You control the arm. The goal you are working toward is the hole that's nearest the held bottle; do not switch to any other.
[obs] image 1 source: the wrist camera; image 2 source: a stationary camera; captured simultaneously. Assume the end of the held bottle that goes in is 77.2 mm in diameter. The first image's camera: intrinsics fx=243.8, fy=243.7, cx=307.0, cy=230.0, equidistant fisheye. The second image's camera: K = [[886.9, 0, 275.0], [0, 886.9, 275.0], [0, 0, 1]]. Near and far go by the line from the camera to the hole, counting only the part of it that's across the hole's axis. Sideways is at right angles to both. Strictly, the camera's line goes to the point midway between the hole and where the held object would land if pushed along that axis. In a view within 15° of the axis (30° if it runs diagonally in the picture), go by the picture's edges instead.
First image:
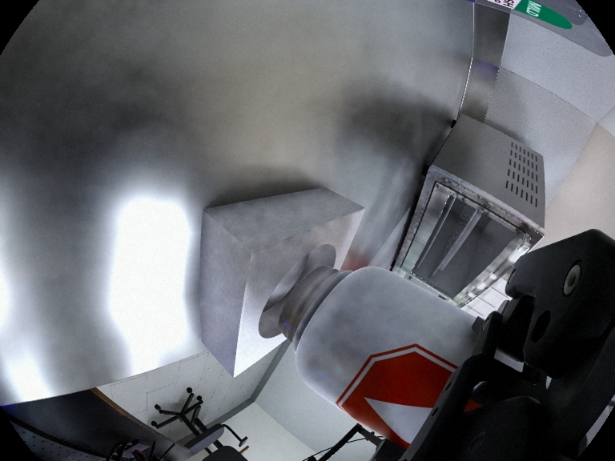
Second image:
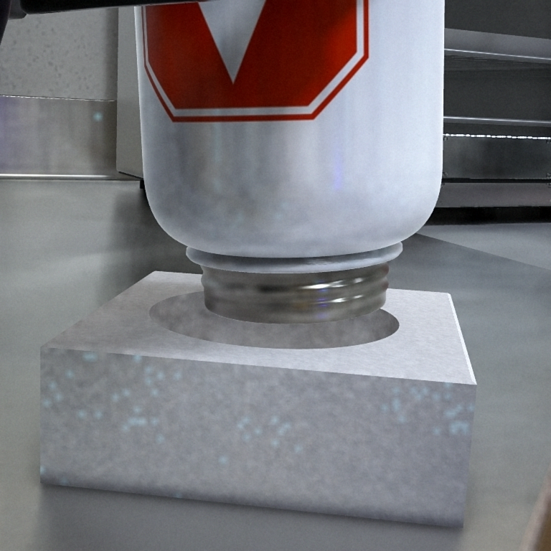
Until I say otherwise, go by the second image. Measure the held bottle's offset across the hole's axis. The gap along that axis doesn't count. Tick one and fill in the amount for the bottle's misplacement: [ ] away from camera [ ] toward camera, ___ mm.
Away from camera, 3.6 mm
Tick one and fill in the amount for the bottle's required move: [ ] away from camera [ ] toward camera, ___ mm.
Toward camera, 3.6 mm
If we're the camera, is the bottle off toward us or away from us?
away from us
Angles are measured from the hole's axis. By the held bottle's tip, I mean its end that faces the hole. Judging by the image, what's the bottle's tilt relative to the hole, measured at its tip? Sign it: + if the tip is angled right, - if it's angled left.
4°
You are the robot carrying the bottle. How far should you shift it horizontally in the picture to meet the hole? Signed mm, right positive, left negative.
-6.3 mm
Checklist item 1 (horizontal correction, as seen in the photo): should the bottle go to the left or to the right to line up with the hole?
Left
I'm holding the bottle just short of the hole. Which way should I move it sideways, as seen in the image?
Left.
